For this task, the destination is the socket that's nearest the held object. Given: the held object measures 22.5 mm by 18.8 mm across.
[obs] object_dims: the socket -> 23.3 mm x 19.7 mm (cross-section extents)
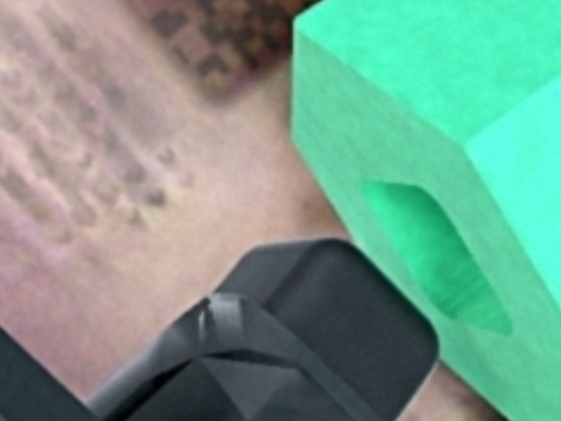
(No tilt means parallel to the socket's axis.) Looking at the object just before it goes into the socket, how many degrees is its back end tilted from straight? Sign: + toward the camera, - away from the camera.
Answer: +7°
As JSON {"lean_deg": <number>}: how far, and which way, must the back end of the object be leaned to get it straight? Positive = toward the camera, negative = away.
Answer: {"lean_deg": -7}
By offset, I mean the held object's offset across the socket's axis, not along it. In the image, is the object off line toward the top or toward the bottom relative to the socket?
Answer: Toward the top
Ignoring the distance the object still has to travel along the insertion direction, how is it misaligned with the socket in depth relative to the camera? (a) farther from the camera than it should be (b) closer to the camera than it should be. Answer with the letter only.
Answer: b
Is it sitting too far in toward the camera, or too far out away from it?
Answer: Too far in toward the camera
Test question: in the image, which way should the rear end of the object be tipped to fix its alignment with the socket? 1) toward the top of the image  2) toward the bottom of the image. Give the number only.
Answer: 1
